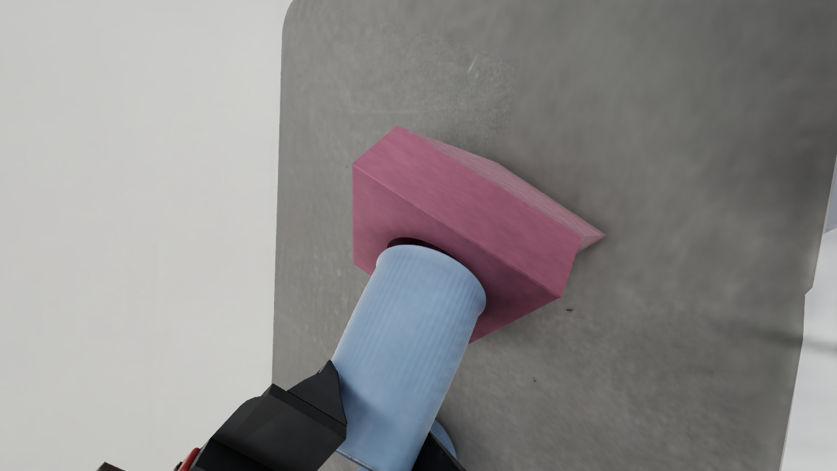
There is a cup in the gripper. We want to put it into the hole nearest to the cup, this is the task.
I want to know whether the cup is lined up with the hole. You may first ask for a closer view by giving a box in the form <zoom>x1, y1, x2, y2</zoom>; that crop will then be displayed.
<zoom>230, 101, 600, 471</zoom>
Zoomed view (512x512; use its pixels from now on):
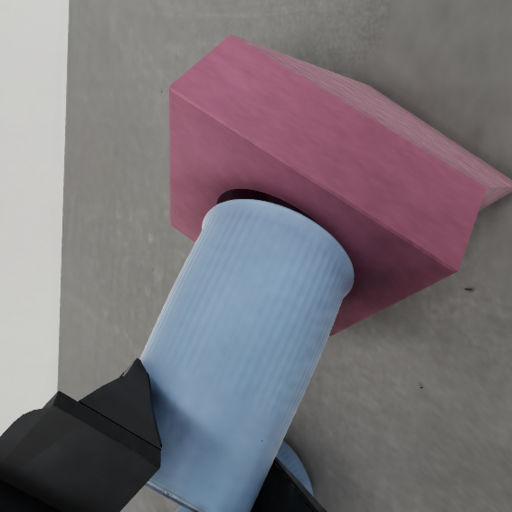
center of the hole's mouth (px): (280, 246)
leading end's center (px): (274, 255)
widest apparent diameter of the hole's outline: 159 px
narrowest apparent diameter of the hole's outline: 70 px
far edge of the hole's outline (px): (264, 270)
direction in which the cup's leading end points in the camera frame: [0.37, -0.67, 0.64]
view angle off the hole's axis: 64.1 degrees
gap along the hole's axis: 0.9 cm
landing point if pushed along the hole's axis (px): (283, 242)
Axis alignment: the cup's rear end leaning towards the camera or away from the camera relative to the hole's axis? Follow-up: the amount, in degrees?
towards, 8.2 degrees
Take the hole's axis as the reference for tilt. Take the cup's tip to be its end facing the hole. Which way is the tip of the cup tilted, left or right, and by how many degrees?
Left, 7.7 degrees
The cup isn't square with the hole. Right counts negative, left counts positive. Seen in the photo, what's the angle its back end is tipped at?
-7.7°
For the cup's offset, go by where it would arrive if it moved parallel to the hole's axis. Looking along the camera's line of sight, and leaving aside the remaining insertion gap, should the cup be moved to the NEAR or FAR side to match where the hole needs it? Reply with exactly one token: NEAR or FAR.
FAR
